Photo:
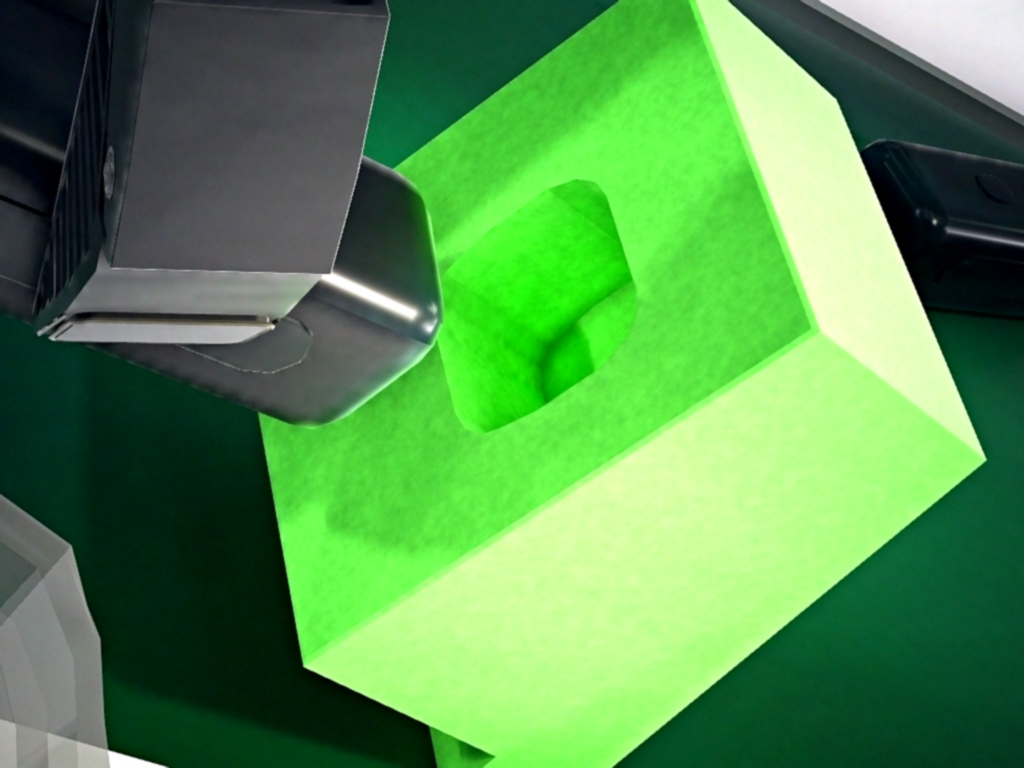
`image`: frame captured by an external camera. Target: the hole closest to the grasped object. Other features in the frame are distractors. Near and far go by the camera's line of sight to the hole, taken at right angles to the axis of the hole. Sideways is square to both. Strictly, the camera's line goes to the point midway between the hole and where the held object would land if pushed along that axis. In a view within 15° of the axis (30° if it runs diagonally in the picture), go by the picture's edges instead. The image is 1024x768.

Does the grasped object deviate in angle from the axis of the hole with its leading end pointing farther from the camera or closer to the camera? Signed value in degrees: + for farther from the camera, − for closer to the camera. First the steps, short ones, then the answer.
If it were straight, the grasped object would be seen about 50° from end-on
It's seen about 55° from end-on
Its back end leans 55 - 50 = 5° farther from the camera, so its leading end points closer to the camera
Answer: -5
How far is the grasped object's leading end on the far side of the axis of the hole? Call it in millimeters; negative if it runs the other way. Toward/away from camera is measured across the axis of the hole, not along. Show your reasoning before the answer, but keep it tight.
Leading end at (378, 313), hole at (530, 304)
Gap along the axis ≈ 16.7 mm
Pushed straight in, it lands at (452, 360)
Its miss has a component of 35.1 px farther from the camera
Scale that way ≈ 4.56 px/mm
Offset = 35.1 / 4.56 = 7.7 mm
Answer: 7.7
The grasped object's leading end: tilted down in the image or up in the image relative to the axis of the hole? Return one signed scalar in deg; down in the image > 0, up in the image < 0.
-8
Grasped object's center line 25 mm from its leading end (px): (240, 253)
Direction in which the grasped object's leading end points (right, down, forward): [0.72, 0.31, 0.62]
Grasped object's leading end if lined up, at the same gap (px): (458, 255)
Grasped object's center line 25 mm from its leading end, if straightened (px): (259, 237)
